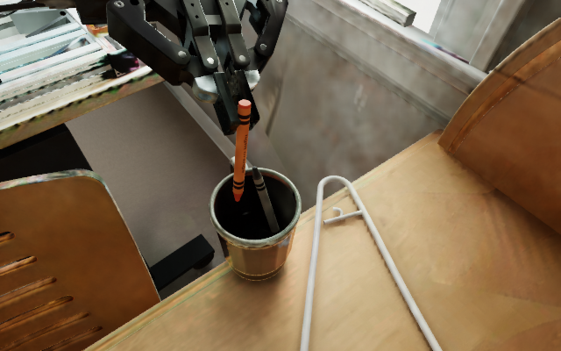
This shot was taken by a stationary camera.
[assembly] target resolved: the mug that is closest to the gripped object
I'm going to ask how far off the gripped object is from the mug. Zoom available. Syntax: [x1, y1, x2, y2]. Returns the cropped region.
[120, 70, 360, 310]
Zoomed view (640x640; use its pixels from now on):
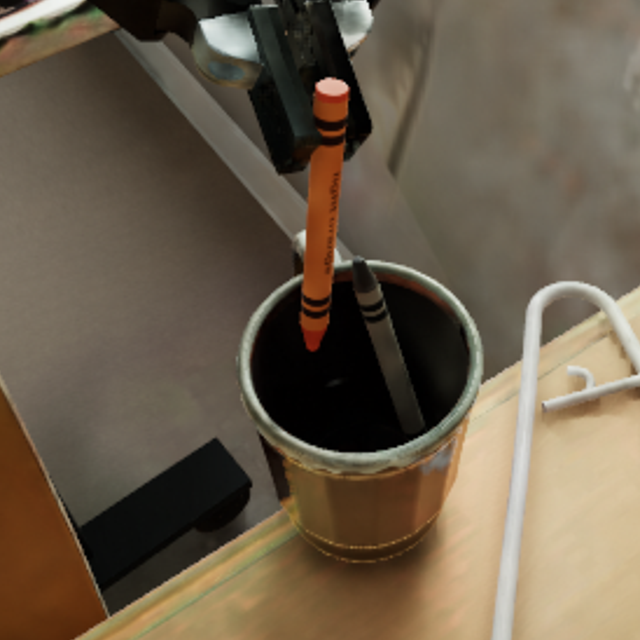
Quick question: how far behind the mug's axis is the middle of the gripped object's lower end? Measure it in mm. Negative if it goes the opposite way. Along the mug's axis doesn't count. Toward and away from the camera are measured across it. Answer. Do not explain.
2.3
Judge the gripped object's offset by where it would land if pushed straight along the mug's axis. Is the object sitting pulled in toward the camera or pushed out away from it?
Pushed out away from the camera, 2.3 mm.
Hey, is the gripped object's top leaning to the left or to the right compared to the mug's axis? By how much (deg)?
right, 7 degrees
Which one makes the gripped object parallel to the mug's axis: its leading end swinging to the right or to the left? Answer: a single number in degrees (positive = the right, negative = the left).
7
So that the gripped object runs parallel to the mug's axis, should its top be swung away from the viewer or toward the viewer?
toward
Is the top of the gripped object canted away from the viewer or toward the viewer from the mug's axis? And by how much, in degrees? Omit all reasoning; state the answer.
away, 8 degrees
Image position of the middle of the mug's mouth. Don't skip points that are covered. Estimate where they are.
[360, 352]
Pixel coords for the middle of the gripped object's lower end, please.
[312, 347]
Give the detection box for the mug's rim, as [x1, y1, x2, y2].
[247, 267, 472, 452]
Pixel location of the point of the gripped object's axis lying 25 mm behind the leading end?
[317, 286]
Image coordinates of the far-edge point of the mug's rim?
[352, 266]
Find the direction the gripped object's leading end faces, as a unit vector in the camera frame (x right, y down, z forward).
[-0.13, 0.74, 0.66]
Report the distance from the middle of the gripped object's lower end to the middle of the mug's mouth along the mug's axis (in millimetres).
1.0 mm
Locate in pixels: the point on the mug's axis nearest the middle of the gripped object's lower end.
[360, 350]
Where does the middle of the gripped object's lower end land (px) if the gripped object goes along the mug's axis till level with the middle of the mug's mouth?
[312, 349]
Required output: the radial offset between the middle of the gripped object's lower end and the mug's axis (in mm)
14.3 mm
